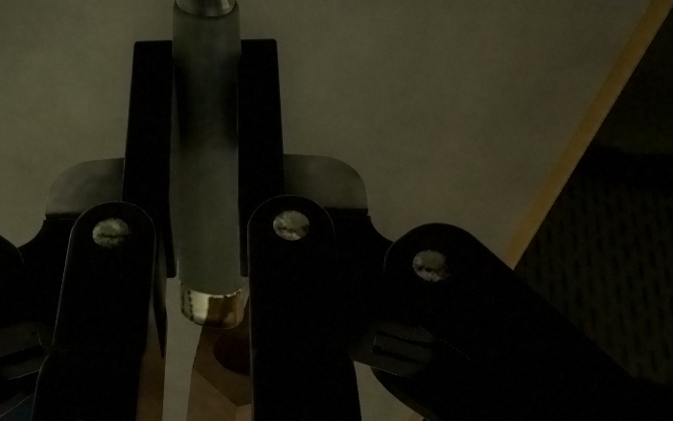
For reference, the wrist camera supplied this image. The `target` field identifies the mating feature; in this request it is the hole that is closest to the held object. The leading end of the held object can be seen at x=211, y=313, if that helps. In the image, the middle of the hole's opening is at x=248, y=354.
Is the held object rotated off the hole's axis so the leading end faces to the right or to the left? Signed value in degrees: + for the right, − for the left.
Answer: +4.3
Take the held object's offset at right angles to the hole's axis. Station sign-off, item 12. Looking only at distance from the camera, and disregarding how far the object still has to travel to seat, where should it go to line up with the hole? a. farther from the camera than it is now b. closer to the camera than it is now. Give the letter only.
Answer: b
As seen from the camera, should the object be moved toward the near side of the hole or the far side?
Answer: near
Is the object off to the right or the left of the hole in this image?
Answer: The left
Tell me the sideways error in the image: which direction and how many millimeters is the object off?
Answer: Left, 10 mm
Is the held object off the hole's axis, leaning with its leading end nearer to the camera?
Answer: no
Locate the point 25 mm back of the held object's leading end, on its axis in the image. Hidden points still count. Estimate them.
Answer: x=210, y=256
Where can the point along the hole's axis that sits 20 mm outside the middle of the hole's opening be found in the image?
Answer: x=257, y=308
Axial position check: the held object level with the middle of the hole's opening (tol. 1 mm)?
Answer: yes
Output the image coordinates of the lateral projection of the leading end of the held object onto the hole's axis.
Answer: x=248, y=352
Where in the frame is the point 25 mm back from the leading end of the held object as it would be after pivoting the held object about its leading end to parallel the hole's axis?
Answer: x=219, y=253
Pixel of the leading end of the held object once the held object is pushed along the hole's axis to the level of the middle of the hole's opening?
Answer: x=211, y=315
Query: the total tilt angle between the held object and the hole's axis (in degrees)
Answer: 5.2°
